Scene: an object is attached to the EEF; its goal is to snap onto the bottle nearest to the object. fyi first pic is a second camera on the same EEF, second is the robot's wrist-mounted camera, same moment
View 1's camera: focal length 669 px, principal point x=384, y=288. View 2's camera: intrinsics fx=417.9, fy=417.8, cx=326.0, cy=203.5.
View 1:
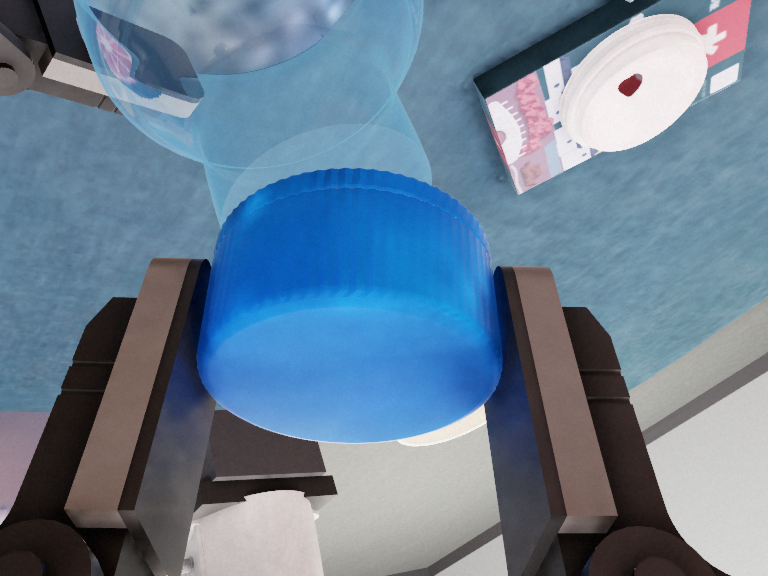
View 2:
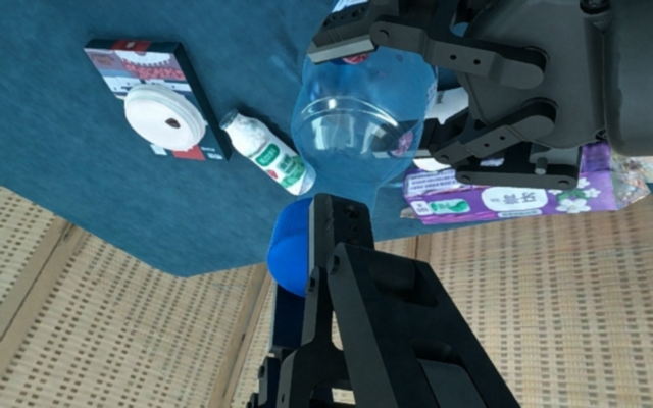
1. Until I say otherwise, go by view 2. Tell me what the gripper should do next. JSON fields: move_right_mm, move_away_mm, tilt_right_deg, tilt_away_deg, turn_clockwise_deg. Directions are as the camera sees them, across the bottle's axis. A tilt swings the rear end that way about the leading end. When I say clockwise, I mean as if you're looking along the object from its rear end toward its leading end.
{"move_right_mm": 2.4, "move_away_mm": -0.3, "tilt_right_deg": -5, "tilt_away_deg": 17, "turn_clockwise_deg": 0}
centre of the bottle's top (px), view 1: x=330, y=209
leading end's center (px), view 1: x=353, y=266
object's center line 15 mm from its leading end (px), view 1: x=351, y=352
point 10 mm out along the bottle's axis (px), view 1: x=349, y=258
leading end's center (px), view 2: x=322, y=233
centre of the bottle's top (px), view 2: x=332, y=215
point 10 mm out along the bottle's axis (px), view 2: x=327, y=234
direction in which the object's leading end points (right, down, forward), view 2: [0.09, -0.64, 0.76]
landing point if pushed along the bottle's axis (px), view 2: x=327, y=214
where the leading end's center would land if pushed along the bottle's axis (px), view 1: x=335, y=218
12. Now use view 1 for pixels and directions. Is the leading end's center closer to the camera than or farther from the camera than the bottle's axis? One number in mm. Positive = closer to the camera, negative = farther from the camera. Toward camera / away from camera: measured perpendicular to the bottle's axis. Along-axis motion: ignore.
-2.4
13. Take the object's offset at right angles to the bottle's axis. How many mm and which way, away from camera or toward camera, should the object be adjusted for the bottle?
2.4 mm toward the camera.
